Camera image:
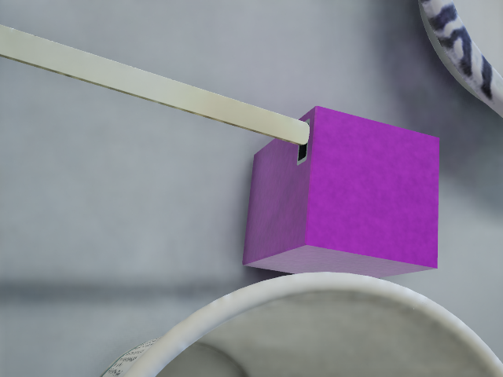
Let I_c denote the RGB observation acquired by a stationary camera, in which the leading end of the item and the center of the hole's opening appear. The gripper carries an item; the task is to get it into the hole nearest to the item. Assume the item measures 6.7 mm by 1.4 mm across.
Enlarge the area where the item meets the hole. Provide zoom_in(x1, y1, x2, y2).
zoom_in(230, 60, 370, 200)
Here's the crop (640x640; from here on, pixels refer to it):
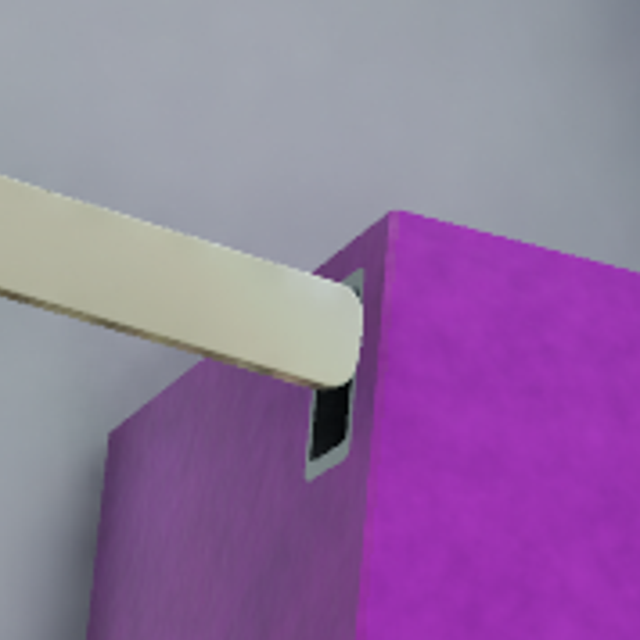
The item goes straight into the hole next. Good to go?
Not yet. Swing the item's rear end 3 deg toward the bottom of the picture and 8 deg away from the viewer, pivoting on its leading end. Turn it 5 deg anticlockwise, as seen from its rear end. Move the item 2 mm toward the bottom of the picture and 10 mm away from the viewer. Then guide it straight in.
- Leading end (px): [355, 345]
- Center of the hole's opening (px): [334, 374]
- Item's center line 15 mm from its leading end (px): [145, 280]
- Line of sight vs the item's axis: 60 deg
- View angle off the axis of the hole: 68 deg
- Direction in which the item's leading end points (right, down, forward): [0.87, 0.22, 0.44]
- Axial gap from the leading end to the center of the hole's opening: 3 mm
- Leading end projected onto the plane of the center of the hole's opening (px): [399, 355]
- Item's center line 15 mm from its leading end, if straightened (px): [129, 290]
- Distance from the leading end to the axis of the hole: 10 mm
